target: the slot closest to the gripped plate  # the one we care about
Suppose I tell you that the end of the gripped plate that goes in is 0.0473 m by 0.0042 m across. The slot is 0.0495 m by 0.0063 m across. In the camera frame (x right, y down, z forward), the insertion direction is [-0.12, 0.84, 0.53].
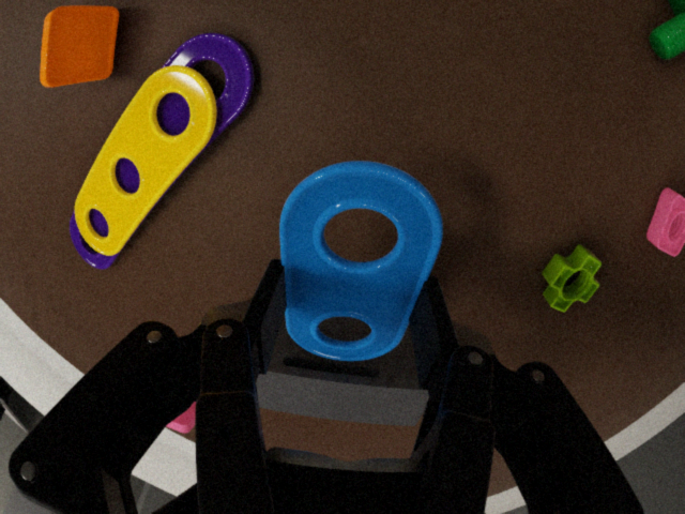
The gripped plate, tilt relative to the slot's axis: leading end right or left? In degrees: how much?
0°
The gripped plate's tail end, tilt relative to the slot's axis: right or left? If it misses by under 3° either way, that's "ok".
ok
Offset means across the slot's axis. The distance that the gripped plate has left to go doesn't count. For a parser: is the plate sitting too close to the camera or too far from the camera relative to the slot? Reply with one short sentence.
It is too far from the camera.
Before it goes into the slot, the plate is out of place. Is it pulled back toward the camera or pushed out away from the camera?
Pushed out
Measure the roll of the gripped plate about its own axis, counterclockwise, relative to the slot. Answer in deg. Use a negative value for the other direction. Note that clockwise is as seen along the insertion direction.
1
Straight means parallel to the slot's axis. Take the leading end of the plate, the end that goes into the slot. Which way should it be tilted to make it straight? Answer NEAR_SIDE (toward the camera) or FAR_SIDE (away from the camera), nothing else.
NEAR_SIDE
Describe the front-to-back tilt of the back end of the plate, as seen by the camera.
Leaning toward the camera
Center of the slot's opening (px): [331, 367]
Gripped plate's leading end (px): [340, 357]
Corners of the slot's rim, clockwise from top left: [284, 355], [379, 368], [379, 378], [282, 365]
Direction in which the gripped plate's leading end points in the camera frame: [-0.09, 0.73, 0.68]
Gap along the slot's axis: 4.8 mm
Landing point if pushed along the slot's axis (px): [338, 363]
